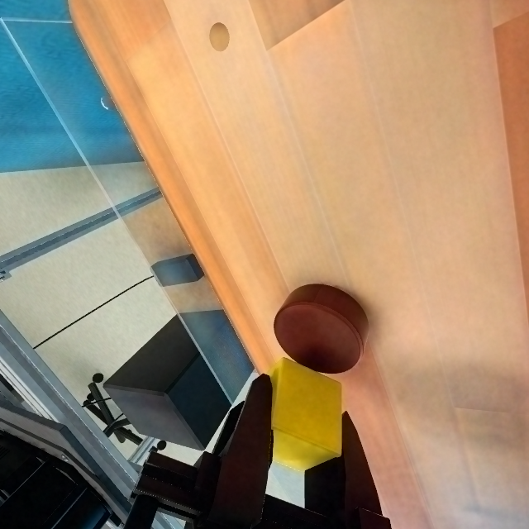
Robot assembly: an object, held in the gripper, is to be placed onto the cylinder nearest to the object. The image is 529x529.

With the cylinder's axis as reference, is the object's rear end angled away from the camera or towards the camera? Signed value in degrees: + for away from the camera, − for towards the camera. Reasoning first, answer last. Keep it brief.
Leading end at (296, 382)
20 mm back along its center line: (291, 427)
If it were straight, that would be at (279, 421)
The difference has a component of 1.5 px away from the camera
At about 1.25 px/mm, that's 1.5 / 1.25 = 1.2 mm
Its rear end leans asin(1.2 / 20) = 3° that way, so its leading end points towards the camera
=> 3
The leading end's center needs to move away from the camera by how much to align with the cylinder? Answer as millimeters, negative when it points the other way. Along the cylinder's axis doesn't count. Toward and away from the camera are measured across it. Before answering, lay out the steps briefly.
Leading end at (296, 382), cylinder at (314, 341)
Gap along the axis ≈ 11.8 mm
Pushed straight on, it lands at (305, 363)
Its miss has a component of 23.9 px away from the camera
Scale that way ≈ 1.4 px/mm
Offset = 23.9 / 1.4 = 17.1 mm
=> -17.1
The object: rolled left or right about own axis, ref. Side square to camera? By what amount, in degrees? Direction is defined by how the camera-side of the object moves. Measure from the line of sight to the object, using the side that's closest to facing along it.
right, 26 degrees
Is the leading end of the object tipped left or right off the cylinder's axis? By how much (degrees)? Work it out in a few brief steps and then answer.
Leading end at (296, 382)
20 mm back along its center line: (291, 427)
If it were straight, that would be at (279, 421)
The difference has a component of 13.6 px right
At about 2.57 px/mm, that's 13.6 / 2.57 = 5.3 mm
Its rear end leans asin(5.3 / 20) = 15° that way, so its leading end points left
=> left, 15 degrees
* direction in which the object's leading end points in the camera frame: [0.19, -0.63, 0.76]
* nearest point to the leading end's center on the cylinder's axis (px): (306, 360)
